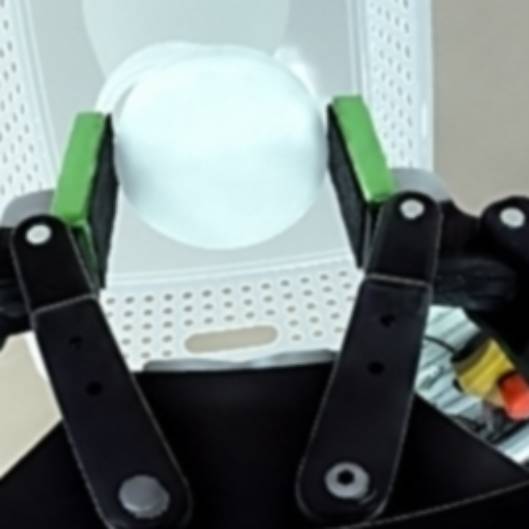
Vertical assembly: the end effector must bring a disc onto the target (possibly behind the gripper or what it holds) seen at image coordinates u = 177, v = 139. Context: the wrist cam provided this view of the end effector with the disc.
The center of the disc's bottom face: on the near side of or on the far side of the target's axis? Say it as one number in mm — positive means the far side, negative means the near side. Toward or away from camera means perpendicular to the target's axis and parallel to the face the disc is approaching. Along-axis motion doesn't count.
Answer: -0.3

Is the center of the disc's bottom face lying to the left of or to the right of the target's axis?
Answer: Right

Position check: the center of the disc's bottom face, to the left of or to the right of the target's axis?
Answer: Right

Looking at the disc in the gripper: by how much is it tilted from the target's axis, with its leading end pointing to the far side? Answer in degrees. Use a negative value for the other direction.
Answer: 0

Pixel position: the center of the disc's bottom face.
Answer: (220, 139)

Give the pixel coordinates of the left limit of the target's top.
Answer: (90, 138)

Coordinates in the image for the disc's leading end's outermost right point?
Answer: (321, 137)

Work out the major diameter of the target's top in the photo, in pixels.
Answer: 173

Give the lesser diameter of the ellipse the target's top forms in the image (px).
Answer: 154

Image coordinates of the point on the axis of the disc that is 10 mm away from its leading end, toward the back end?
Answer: (221, 156)

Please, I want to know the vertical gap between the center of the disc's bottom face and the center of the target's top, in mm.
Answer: 1.1

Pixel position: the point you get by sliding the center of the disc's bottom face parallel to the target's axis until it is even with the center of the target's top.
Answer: (220, 137)

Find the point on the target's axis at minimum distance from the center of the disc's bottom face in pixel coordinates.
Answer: (177, 141)
